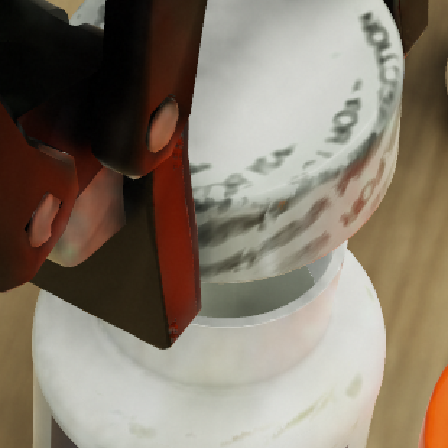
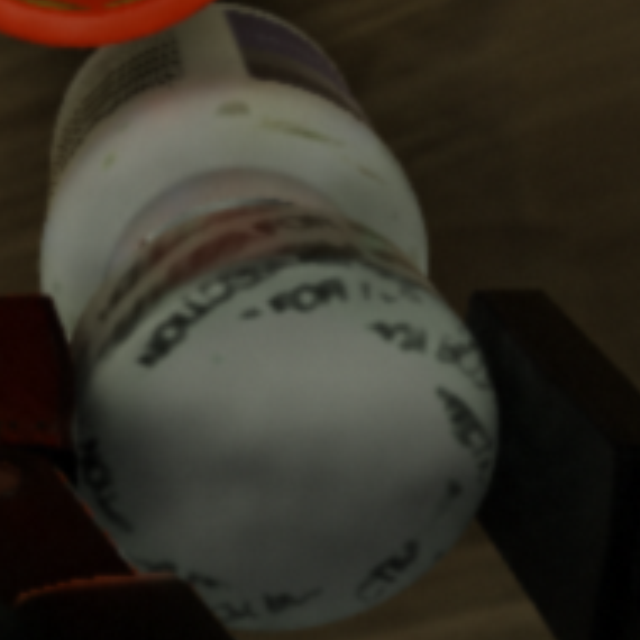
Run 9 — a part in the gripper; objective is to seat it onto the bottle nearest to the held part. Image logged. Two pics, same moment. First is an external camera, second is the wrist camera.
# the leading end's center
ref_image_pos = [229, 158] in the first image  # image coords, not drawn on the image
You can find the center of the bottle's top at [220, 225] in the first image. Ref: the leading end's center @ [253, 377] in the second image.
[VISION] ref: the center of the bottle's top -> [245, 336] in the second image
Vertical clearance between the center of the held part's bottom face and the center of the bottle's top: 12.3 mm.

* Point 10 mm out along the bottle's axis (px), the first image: [225, 171]
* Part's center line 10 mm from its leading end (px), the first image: [225, 102]
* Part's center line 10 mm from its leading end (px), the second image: [273, 424]
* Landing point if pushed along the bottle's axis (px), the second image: [243, 334]
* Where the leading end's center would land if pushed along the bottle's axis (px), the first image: [222, 225]

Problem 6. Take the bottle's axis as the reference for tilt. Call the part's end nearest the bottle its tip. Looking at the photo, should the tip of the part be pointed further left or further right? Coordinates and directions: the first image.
It should be pointed further left.

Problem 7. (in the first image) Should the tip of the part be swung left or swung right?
It should be swung left.

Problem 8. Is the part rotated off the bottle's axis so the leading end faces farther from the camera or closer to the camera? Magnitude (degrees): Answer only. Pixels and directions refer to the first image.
3 degrees farther

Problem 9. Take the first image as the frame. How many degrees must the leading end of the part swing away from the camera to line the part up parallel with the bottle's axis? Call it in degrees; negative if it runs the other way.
-3

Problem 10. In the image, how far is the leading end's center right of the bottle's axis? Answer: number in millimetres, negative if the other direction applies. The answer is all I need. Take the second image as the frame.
0

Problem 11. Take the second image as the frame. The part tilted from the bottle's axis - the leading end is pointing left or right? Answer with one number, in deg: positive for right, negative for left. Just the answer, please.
-5

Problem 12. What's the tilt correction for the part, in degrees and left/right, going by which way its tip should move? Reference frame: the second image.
5° right

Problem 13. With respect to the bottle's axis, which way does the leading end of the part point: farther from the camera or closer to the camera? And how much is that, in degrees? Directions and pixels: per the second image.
6 degrees closer
